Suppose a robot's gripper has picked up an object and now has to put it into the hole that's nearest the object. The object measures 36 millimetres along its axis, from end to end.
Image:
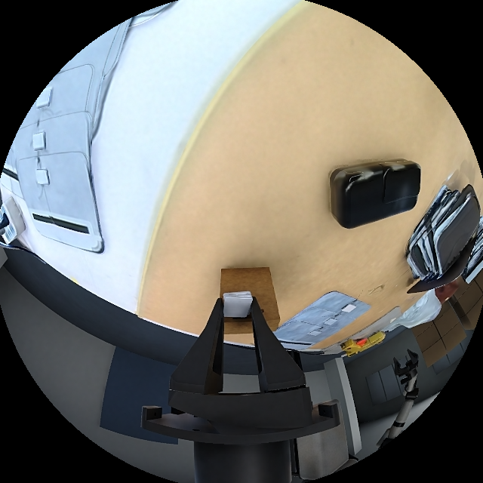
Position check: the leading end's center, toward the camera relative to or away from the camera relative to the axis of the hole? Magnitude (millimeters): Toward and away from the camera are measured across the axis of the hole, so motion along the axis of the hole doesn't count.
toward, 1 mm

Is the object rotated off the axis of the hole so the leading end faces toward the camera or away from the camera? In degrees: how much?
away, 4°

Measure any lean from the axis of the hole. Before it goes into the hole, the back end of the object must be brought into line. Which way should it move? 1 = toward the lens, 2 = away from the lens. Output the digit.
2

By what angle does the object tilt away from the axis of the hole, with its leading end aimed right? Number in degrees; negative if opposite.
-1

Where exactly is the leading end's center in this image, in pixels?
(237, 314)

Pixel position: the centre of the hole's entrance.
(248, 314)

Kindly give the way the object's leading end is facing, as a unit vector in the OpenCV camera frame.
[-0.01, 0.76, 0.65]

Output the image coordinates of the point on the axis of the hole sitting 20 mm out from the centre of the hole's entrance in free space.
(249, 302)

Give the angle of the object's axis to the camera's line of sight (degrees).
25°

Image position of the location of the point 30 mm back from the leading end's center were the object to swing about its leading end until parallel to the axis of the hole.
(237, 296)

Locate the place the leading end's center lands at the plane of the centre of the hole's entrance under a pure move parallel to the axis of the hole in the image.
(237, 314)

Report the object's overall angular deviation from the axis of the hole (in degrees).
4°

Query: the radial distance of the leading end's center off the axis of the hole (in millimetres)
10 mm
